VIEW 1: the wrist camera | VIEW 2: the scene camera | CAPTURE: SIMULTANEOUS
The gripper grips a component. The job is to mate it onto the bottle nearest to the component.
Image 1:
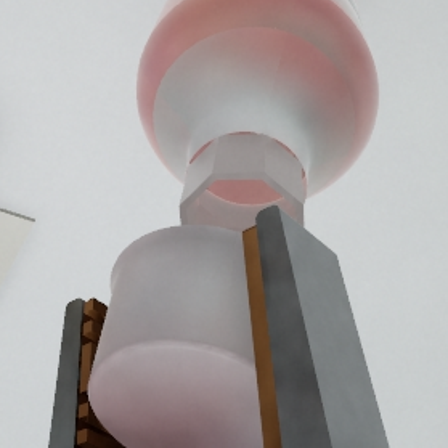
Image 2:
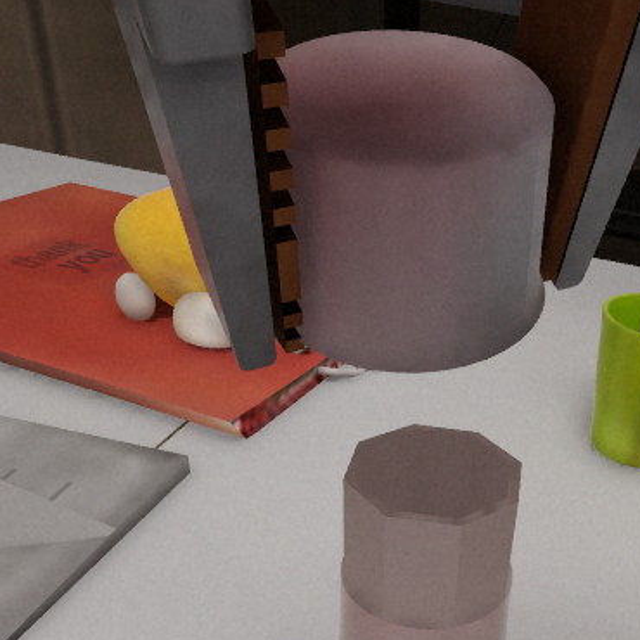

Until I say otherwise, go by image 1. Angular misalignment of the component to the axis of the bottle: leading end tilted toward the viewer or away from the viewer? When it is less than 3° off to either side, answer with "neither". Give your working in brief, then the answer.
If it were straight, the component would be seen about 33° from end-on
It's seen about 47° from end-on
Its rear end leans 47 - 33 = 14° away from the viewer, so its leading end points toward the viewer
Answer: Toward

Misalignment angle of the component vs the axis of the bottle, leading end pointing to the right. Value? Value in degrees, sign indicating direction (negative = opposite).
0

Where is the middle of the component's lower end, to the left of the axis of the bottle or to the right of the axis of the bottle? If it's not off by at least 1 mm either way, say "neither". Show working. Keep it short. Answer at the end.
Leading end at (205, 298), bottle at (241, 227)
Gap along the axis ≈ 25.0 mm
Pushed straight on, it lands at (216, 225)
Its miss has a component of 24.6 px to the left
Scale that way ≈ 5.42 px/mm
Offset = 24.6 / 5.42 = 4.5 mm
Answer: Left
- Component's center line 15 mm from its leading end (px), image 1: (194, 372)
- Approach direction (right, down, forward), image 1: [0.24, -0.37, 0.90]
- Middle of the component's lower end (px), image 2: (410, 285)
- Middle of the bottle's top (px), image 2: (435, 470)
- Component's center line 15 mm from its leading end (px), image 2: (405, 160)
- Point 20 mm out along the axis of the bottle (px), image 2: (445, 331)
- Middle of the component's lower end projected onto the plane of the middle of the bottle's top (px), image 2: (402, 464)
